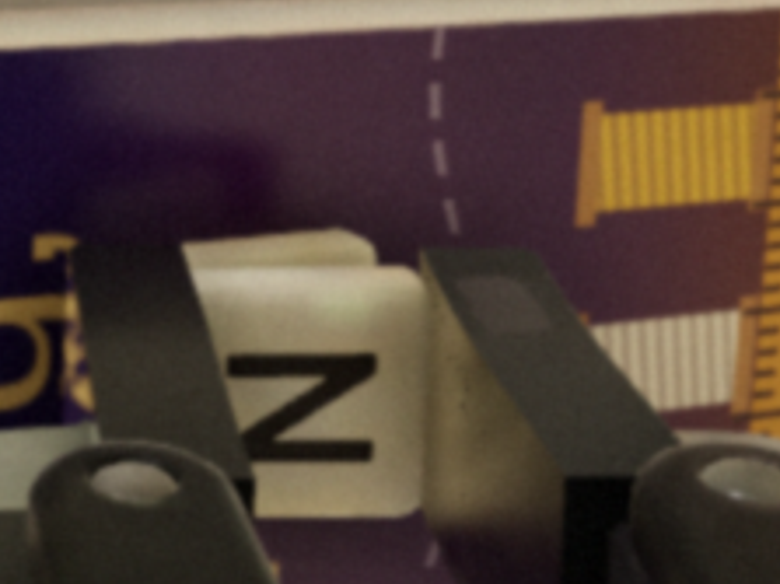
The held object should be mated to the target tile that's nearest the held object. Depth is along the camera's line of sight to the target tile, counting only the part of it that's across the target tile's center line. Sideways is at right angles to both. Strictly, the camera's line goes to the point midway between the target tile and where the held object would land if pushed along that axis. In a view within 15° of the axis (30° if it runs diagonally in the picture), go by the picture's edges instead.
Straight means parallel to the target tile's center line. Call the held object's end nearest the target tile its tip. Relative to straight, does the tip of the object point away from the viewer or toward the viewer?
away
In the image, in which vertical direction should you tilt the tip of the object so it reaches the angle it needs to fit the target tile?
Down
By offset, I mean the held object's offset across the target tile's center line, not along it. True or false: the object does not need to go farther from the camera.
False
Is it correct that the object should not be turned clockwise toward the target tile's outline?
No
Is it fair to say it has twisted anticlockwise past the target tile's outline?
Yes
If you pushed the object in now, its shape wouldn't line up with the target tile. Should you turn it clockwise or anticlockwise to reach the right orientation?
Turn it clockwise.
